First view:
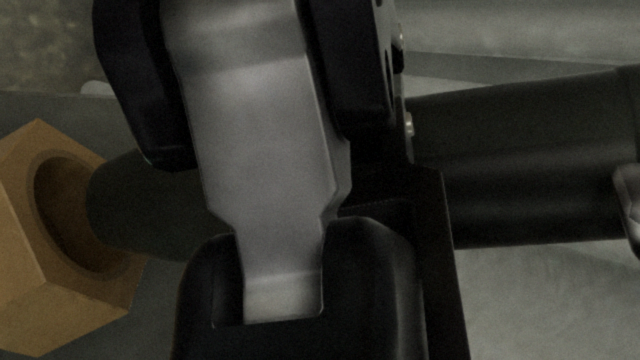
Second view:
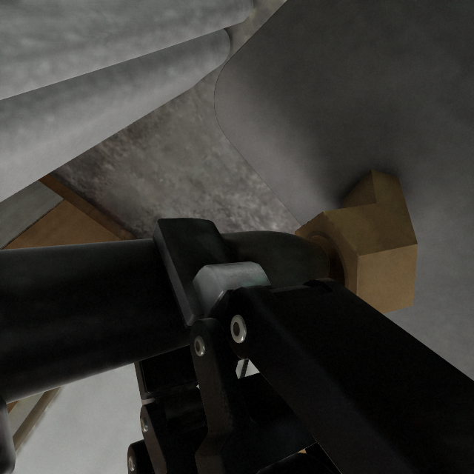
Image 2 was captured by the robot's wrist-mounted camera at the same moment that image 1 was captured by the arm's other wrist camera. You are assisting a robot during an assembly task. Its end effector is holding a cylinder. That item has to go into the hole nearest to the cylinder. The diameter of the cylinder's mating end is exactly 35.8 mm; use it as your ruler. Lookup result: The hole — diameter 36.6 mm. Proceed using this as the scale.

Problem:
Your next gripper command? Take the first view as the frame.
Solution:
Swing the cylinder's back end 19° toward the top of the picture and 6° further from the camera, pivoting on its leading end. Move the cylinder 1 mm toward the top of the picture and 4 mm nearer to the camera. Then push it straight in.
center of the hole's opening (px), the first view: (83, 213)
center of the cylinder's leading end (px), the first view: (108, 205)
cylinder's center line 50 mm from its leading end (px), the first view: (270, 189)
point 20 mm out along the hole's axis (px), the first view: (140, 183)
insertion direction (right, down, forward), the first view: [-0.87, 0.44, 0.23]
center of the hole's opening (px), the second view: (321, 270)
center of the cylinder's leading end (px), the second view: (310, 264)
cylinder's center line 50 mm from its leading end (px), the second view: (234, 279)
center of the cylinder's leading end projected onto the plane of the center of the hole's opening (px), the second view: (319, 262)
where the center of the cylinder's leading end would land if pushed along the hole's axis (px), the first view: (93, 214)
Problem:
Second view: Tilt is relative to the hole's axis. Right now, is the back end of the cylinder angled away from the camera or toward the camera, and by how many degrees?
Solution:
Toward the camera, 20 degrees
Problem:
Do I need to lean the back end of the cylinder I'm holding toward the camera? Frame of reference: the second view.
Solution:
No.
